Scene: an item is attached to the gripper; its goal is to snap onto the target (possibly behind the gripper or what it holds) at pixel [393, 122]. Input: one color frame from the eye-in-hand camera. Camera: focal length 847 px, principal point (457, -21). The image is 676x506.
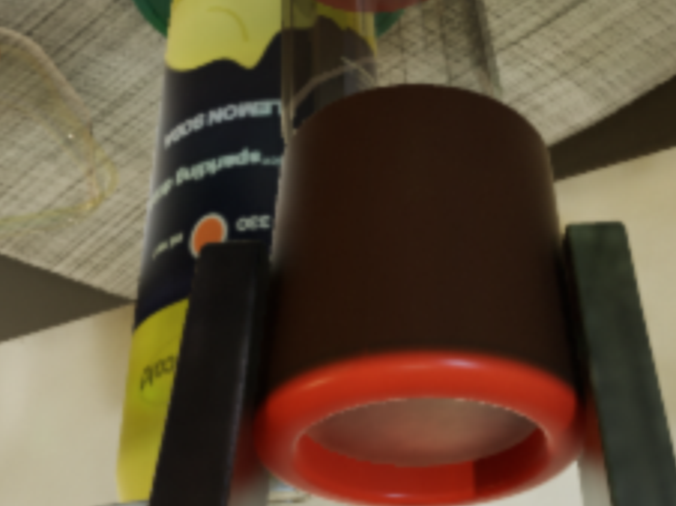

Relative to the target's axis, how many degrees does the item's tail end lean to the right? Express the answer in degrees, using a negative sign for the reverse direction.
-6
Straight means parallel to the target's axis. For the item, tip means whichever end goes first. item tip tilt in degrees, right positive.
6
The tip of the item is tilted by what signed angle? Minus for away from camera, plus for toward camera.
-7°
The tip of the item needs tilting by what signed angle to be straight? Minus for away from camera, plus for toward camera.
+7°
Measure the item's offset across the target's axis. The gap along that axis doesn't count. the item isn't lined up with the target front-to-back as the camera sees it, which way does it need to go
forward, toward the camera
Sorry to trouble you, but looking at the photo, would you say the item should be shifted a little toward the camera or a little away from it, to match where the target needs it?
toward
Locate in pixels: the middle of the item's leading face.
(417, 173)
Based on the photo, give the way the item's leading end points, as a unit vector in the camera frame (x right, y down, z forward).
[-0.03, -0.65, 0.76]
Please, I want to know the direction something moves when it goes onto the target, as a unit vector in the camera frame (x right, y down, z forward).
[-0.13, -0.73, 0.67]
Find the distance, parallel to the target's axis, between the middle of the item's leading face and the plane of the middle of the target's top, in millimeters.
7.8 mm
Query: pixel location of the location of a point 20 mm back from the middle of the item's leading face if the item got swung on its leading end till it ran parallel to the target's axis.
(432, 312)
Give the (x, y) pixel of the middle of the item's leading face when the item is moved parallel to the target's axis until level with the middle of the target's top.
(411, 127)
